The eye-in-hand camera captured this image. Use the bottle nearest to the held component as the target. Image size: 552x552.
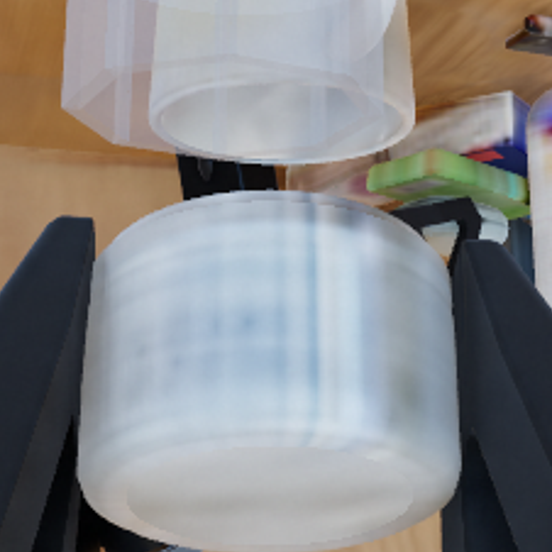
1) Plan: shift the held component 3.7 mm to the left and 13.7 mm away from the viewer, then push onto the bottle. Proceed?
No. That move goes the wrong way. Swing the held component's tail end 14.9° away from the viewer, pivoting on its leading end. Shift the held component 3.7 mm to the left and 13.7 mm toward the viewer. Then push it straight on.

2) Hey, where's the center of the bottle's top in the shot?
[223, 112]

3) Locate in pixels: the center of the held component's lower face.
[268, 269]

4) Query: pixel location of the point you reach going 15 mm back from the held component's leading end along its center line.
[269, 444]

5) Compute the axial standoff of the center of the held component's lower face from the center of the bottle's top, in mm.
8.8 mm

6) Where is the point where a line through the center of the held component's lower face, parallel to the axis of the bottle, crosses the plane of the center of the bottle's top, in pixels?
[269, 166]
